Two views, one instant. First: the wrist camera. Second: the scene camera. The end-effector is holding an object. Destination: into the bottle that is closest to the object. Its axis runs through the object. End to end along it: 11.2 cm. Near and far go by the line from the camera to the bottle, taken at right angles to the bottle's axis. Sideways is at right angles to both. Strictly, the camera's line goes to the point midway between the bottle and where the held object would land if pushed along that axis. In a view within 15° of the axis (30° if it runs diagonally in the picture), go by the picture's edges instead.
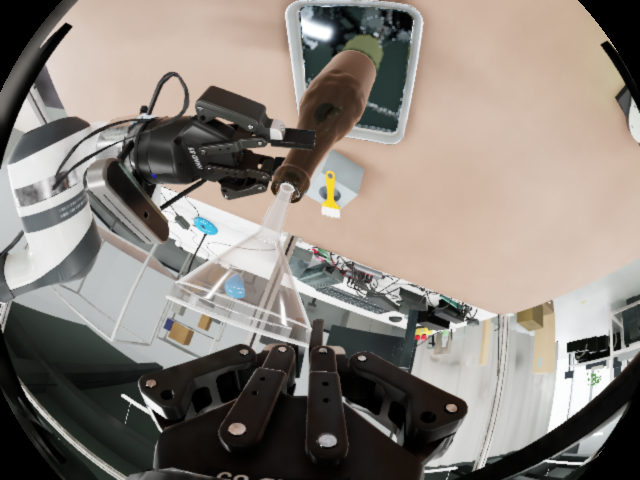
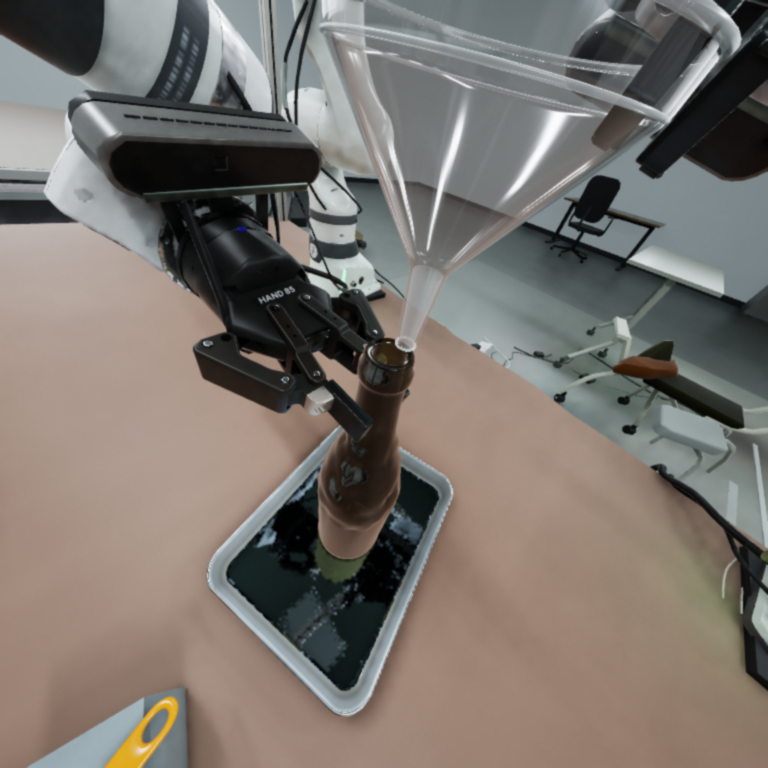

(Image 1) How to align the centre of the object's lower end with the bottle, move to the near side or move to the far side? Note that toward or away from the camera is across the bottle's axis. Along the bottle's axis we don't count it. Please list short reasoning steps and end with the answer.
Image 1: leading end at (287, 187), bottle at (285, 192)
Image 2: leading end at (405, 344), bottle at (390, 352)
Let g be the gap along the axis, d the offset away from image 1's camera, and s the offset to the right in image 1
s ≈ -0.6 mm
In image 1 it looks -4.1 mm out along the axis: 0.81 g + 0.58 d = -4.1
In image 2 it looks 6.4 mm out along the axis: 0.8 g - 0.4 d - 0.45 s = 6.4
Solving: g = 2.4 mm, d = -10.5 mm
=> Far side
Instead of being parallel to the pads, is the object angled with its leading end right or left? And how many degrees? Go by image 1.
Right, 12°
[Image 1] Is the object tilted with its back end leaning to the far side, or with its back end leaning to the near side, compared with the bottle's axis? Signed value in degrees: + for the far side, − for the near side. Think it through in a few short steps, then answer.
Leading end at (287, 187)
50 mm back along its center line: (265, 242)
If it were straight, that would be at (262, 239)
The difference has a component of 1.0 px to the far side
At about 0.56 px/mm, that's 1.0 / 0.56 = 1.8 mm
Its back end leans asin(1.8 / 50) = 2° that way, so its leading end points to the near side
=> 2
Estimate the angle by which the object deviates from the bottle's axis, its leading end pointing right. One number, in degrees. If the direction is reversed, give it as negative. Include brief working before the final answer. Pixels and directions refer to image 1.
Leading end at (287, 187)
50 mm back along its center line: (265, 242)
If it were straight, that would be at (262, 239)
The difference has a component of 4.5 px right
At about 1.42 px/mm, that's 4.5 / 1.42 = 3.2 mm
Its back end leans asin(3.2 / 50) = 4° that way, so its leading end points left
=> -4
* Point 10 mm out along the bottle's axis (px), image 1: (281, 201)
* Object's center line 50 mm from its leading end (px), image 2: (432, 256)
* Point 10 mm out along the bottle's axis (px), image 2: (393, 338)
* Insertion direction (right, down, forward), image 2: [-0.17, 0.70, 0.70]
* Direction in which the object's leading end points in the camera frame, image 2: [-0.18, 0.64, 0.74]
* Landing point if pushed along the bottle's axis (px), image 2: (404, 348)
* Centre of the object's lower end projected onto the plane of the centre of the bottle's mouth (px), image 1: (288, 185)
